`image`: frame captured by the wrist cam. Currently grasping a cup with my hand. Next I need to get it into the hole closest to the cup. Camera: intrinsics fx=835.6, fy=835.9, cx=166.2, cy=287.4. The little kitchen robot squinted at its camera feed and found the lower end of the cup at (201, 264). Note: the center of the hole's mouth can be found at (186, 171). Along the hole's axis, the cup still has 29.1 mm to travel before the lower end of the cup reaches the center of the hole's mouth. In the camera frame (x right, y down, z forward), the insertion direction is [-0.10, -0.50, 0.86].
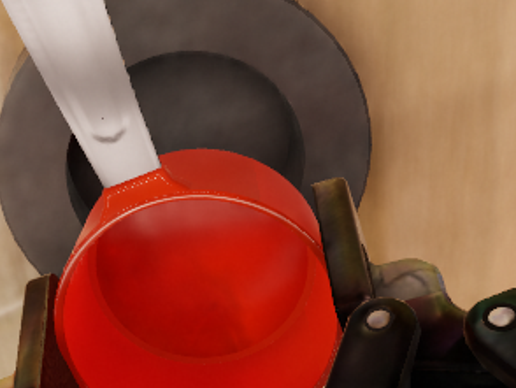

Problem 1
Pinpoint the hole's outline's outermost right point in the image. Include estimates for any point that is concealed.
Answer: (302, 135)

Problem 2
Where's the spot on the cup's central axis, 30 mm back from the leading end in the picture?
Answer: (199, 324)

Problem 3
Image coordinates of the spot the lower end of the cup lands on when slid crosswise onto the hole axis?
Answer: (201, 218)

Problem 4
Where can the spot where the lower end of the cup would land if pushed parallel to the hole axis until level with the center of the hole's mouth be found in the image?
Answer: (186, 213)

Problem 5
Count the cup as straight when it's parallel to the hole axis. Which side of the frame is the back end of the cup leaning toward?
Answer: Left

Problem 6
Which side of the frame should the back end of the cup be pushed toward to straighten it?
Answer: Right

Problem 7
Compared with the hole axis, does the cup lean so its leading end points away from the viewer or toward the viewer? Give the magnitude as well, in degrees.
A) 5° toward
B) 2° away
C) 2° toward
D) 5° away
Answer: D

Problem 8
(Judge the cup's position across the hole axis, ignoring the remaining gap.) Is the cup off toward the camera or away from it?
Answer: away

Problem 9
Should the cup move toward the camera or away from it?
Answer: toward
